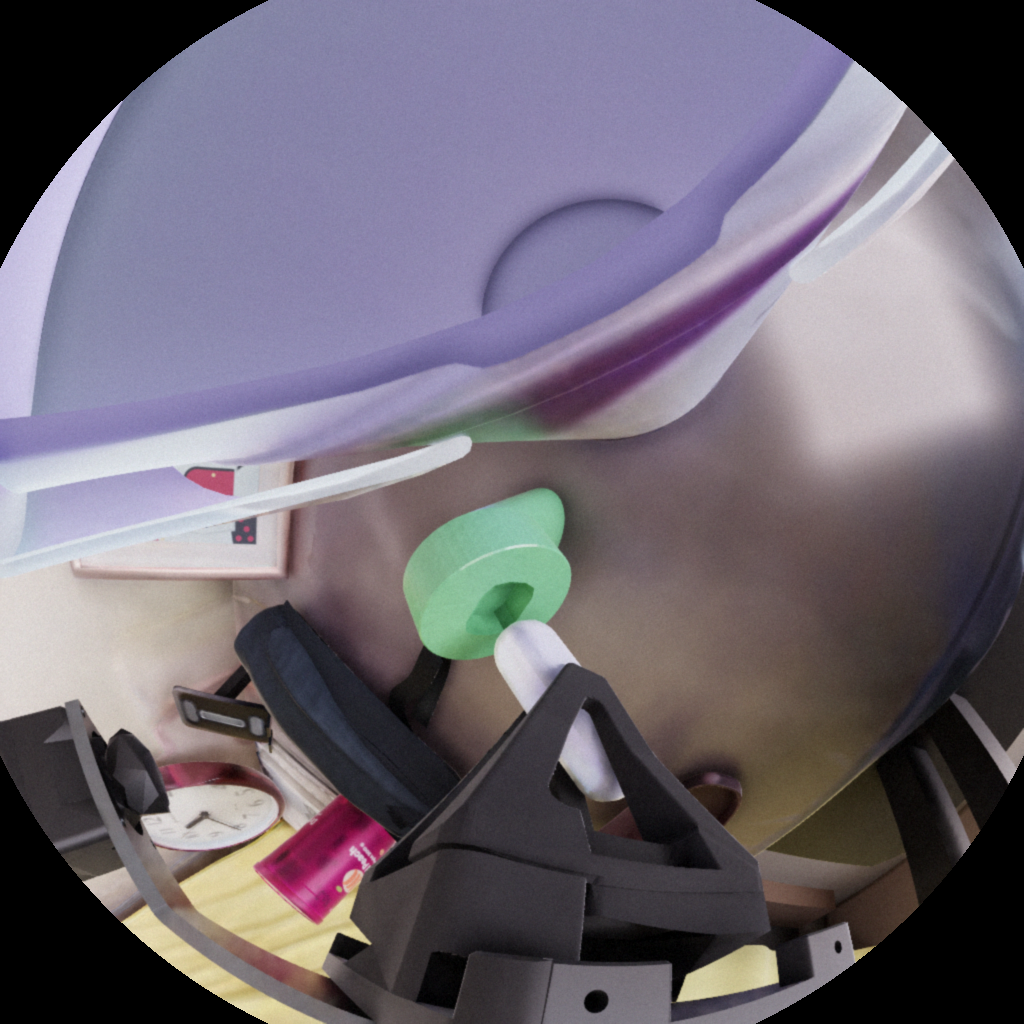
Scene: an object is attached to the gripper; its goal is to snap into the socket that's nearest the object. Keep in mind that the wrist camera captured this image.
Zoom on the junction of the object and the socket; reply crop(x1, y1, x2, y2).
crop(390, 560, 730, 900)
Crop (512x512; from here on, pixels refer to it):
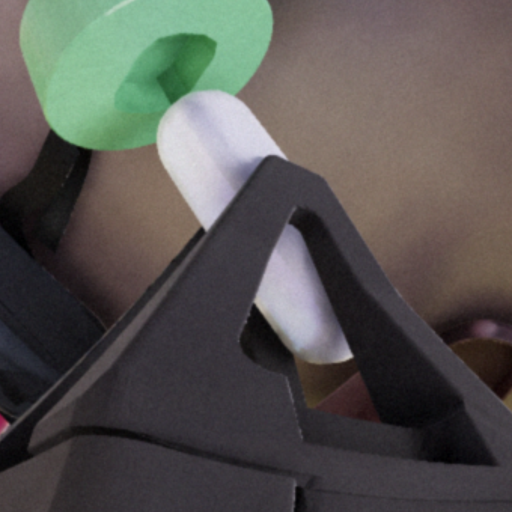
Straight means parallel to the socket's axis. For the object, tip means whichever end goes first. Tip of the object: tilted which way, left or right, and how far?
4° to the left
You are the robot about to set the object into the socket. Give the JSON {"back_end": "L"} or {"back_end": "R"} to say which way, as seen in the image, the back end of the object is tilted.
{"back_end": "R"}
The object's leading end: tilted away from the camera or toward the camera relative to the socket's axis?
Toward
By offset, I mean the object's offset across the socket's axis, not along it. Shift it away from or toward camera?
Toward
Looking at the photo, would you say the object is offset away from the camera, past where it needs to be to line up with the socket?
Yes
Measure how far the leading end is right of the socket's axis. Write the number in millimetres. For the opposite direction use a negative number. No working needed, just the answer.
0.2
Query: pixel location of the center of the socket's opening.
(165, 75)
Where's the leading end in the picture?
(183, 104)
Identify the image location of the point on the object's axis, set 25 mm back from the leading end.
(240, 186)
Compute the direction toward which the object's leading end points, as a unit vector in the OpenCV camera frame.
[-0.50, -0.58, 0.64]
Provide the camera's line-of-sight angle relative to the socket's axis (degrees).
57 degrees
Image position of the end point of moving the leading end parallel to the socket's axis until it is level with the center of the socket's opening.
(168, 79)
